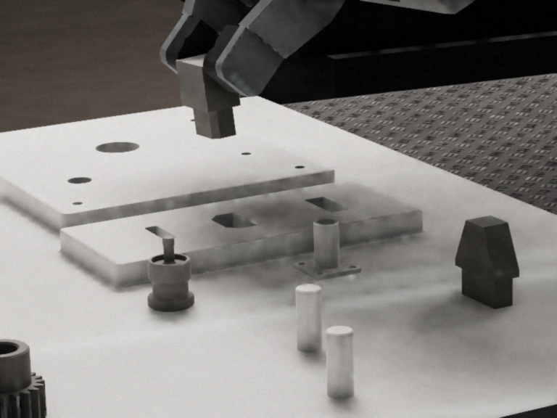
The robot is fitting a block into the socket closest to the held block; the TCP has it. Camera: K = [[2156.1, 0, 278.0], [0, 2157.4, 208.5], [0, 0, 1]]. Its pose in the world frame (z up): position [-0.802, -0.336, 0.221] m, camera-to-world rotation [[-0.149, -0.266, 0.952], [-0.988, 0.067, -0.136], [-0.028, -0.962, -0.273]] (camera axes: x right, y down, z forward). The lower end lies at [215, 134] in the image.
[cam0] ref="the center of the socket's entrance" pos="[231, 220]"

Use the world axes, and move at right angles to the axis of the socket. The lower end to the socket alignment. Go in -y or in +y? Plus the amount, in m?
-y, 0.005 m

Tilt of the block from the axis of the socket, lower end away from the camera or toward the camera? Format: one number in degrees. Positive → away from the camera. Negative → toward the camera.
-2

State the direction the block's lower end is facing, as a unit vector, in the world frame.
[-0.04, -0.10, -0.99]

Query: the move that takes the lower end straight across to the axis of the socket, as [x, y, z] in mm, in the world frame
[-0.7, -4.7, 0.0]

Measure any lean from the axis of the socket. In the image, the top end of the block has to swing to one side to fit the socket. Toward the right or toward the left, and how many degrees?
Toward the right, 6°

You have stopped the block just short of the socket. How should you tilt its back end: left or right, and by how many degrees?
Right, 6°
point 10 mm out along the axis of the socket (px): [230, 192]
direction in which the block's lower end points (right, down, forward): [0.13, 0.96, 0.25]
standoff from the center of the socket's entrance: 0.031 m
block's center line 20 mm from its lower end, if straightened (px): [212, 76]
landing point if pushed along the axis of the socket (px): [218, 221]
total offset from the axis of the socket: 0.005 m
